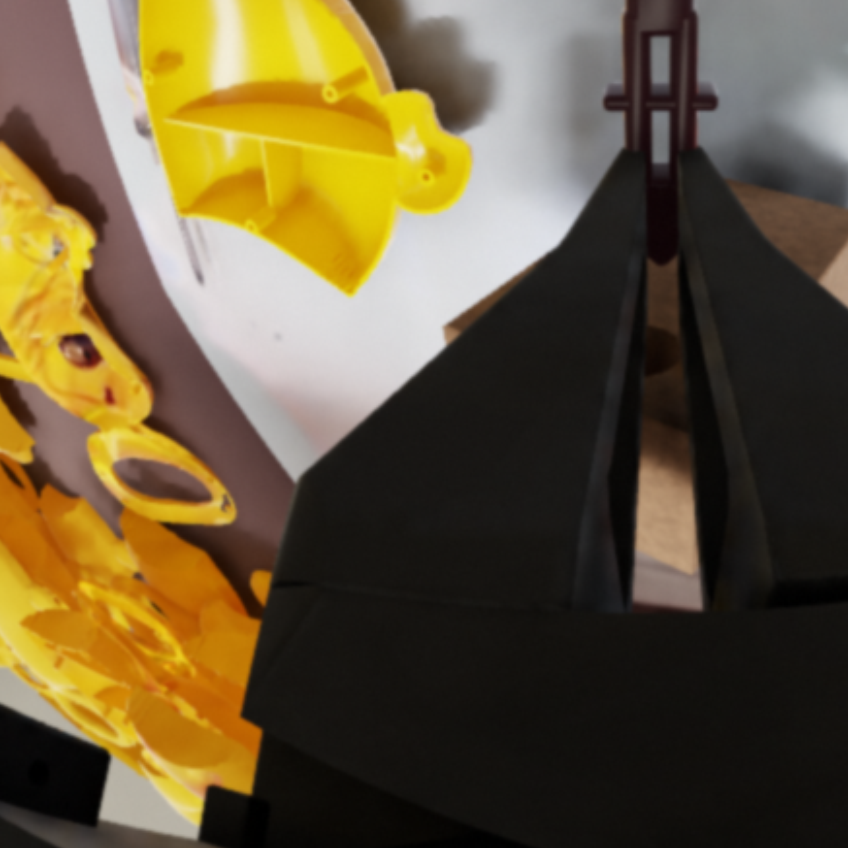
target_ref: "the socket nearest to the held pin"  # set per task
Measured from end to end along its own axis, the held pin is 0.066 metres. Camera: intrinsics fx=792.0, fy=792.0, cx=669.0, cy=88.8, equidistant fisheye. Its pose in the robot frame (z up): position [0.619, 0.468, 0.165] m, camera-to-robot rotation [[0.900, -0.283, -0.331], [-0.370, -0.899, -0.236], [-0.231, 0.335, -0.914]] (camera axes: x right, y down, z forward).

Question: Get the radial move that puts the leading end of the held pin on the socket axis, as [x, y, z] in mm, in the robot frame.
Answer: [-2.0, 0.8, 3.4]
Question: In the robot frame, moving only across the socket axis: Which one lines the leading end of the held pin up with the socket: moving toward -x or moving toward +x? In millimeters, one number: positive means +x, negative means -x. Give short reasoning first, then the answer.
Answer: Move to the right ≈ -2.9 mm, along [0.89, -0.38, -0.25]
Move further from the camera ≈ -2.7 mm, along [-0.23, 0.10, -0.97]
x: -2.9 × 0.89 + -2.7 × -0.23 = -2.0 mm
So: -2.0
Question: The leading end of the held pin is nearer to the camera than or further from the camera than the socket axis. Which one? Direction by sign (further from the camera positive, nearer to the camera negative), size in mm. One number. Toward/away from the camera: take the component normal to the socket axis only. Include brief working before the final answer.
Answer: Leading end at x=661, y=261, socket at x=643, y=349
Gap along the axis ≈ 15.1 mm
Pushed straight in, it lands at x=661, y=339
Its miss has a component of 10.5 px further from the camera
Scale that way ≈ 3.84 px/mm
Offset = 10.5 / 3.84 = 2.7 mm
So: 2.7
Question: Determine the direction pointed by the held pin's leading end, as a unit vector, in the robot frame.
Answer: [-0.38, -0.92, -0.01]
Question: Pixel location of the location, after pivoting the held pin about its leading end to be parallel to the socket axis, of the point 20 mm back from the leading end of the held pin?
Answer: x=662, y=142
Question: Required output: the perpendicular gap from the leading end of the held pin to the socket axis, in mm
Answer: 4.0
